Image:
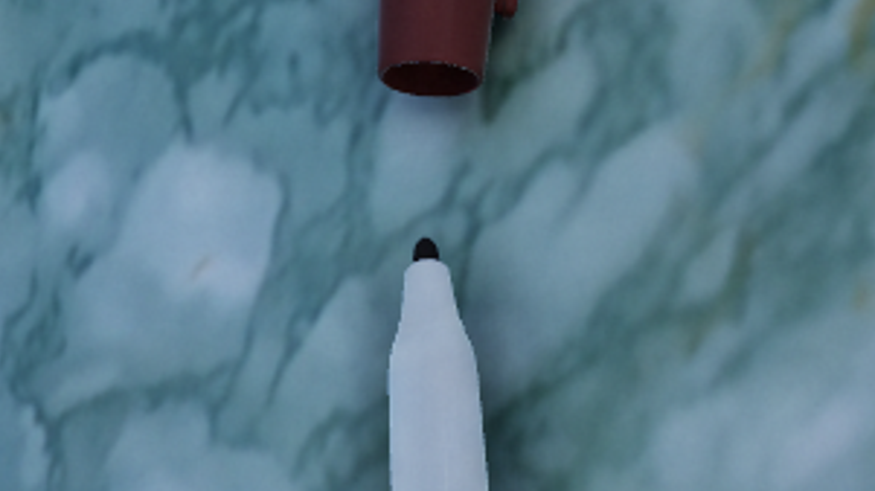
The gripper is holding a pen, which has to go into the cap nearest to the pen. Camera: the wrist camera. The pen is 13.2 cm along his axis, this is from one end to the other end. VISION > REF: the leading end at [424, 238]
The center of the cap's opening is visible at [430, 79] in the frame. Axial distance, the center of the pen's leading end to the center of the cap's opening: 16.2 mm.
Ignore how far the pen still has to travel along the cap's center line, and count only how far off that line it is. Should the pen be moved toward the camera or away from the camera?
away from the camera
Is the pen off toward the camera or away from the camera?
toward the camera
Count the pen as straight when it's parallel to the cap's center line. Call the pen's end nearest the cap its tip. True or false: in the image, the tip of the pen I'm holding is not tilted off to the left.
False
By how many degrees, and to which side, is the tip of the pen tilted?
7° to the left
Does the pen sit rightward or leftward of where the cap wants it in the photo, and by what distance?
Rightward, 1 mm
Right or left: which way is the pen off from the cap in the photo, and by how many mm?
Right, 1 mm
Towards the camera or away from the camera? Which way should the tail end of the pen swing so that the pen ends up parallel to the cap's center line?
away
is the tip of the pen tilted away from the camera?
yes
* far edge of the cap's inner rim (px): [429, 95]
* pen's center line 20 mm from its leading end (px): [436, 432]
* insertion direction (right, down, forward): [0.08, -1.00, 0.01]
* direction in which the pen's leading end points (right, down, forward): [-0.03, -0.95, 0.32]
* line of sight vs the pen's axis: 60 deg
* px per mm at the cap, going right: 10.2
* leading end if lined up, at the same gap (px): [417, 244]
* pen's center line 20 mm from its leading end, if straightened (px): [409, 445]
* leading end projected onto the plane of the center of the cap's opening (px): [437, 69]
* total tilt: 19 deg
